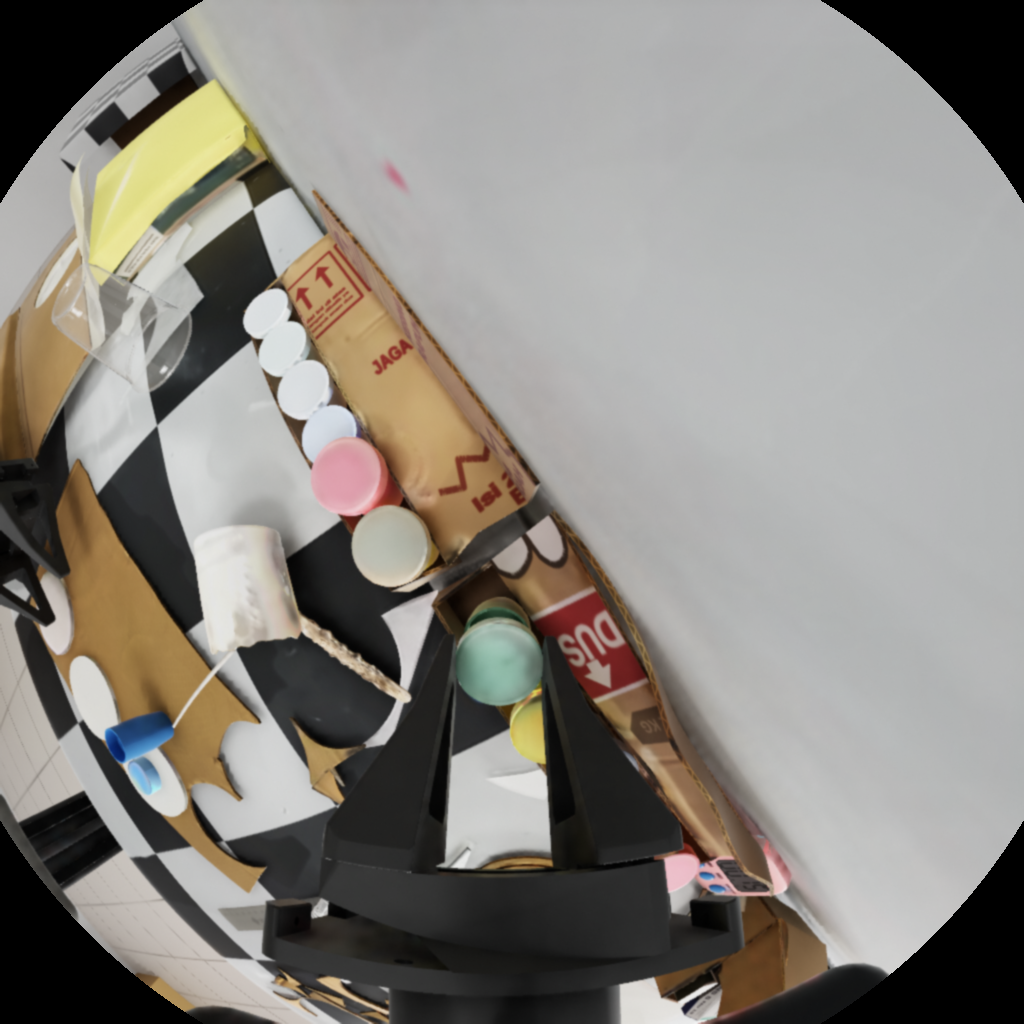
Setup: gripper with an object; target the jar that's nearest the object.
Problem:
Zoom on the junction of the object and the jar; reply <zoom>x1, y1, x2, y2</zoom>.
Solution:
<zoom>420, 560, 600, 740</zoom>
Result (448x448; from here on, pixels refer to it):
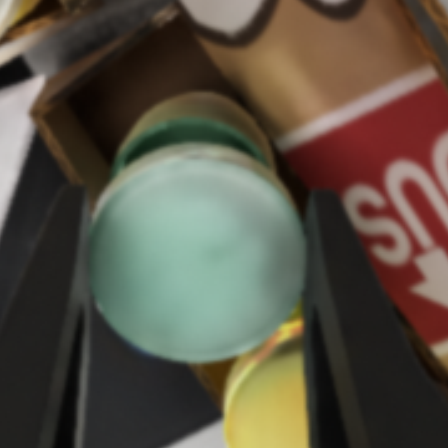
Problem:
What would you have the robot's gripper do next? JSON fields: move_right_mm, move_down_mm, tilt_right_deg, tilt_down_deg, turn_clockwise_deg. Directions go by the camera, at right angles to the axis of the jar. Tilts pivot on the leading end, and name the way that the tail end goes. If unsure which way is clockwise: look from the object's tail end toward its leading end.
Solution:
{"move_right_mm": -0.8, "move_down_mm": -5.5, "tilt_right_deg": -3, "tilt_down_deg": -4, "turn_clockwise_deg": 0}
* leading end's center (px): [196, 244]
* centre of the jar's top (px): [191, 200]
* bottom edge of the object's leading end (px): [196, 339]
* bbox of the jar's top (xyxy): [106, 117, 277, 281]
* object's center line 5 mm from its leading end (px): [196, 255]
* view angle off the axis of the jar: 12.7°
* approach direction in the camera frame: [0.00, 0.09, 1.00]
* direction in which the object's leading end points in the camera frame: [-0.06, 0.02, 1.00]
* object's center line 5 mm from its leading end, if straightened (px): [194, 253]
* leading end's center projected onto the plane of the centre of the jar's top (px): [197, 236]
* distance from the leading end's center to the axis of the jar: 0.55 cm
